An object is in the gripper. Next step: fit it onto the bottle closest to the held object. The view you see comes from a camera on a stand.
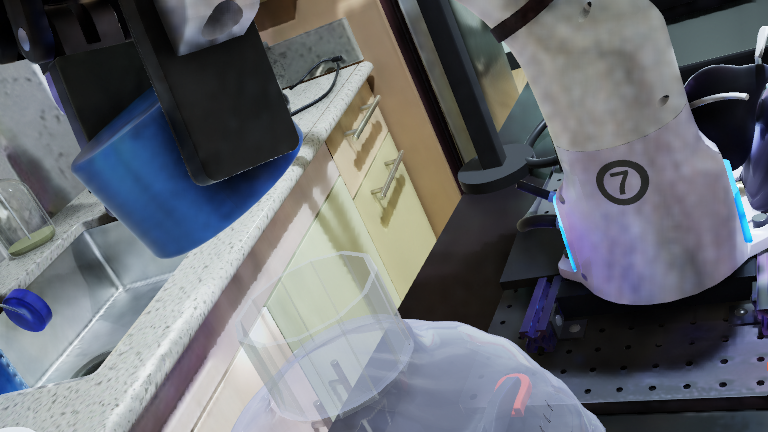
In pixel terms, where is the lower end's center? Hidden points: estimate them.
[231, 194]
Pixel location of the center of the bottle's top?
[304, 296]
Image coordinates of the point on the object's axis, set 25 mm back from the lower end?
[152, 106]
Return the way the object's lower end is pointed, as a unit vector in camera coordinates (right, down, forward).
[0.58, 0.72, 0.39]
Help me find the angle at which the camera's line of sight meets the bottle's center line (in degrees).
64 deg
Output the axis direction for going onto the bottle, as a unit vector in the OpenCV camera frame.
[0.39, 0.84, 0.39]
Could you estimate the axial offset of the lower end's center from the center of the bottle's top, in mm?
28.8 mm
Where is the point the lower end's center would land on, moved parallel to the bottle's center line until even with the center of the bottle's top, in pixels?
[288, 298]
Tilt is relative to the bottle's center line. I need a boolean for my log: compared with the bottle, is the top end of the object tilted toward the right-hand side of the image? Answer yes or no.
no
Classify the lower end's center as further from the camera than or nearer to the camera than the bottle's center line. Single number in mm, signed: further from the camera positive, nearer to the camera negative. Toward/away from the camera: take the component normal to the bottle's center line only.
3.2
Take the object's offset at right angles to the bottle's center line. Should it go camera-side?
Yes.
